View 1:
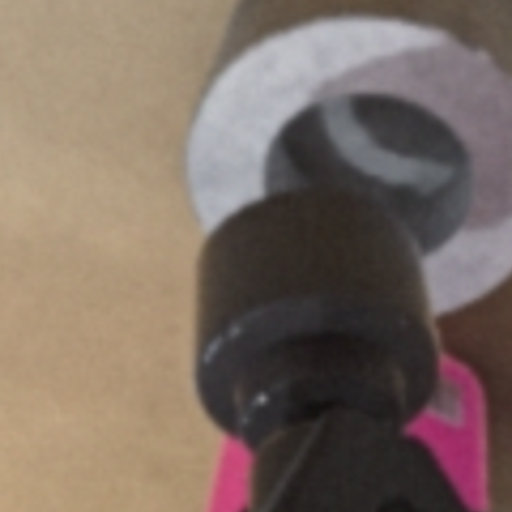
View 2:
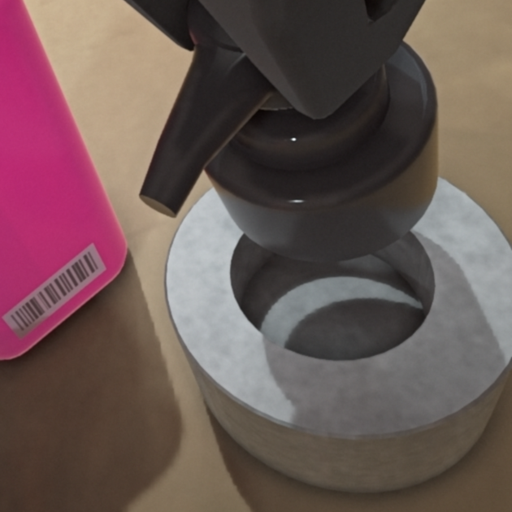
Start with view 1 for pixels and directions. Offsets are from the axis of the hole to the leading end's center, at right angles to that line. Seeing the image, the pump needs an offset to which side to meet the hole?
The right
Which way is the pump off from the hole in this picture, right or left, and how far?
Left, 7.3 mm
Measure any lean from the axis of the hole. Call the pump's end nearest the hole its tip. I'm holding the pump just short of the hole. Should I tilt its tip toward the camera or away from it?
Away from the camera.
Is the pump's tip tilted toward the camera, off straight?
Yes.
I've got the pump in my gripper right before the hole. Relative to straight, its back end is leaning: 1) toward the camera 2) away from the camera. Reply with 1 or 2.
2
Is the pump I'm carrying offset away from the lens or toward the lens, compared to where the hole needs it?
It's offset away from the lens.
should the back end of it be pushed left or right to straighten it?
left
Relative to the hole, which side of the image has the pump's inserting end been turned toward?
Left
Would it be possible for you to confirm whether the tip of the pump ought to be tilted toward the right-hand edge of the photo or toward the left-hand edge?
It ought to be tilted toward the right-hand edge.
